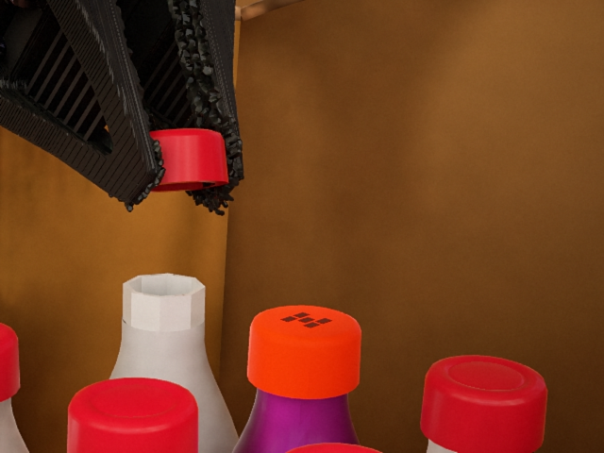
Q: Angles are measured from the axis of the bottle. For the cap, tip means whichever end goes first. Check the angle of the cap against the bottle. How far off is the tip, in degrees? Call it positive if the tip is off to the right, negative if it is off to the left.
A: +6°
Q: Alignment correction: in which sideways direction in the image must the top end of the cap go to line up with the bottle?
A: Right
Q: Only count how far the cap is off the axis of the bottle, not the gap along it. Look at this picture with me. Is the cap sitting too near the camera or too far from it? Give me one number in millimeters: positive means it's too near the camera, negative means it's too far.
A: +5.5 mm
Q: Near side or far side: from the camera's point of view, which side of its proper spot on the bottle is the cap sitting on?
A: Near side
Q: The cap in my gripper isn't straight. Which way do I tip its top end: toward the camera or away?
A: Toward the camera.
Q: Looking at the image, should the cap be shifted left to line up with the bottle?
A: Yes
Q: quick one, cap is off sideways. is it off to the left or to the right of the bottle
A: to the right
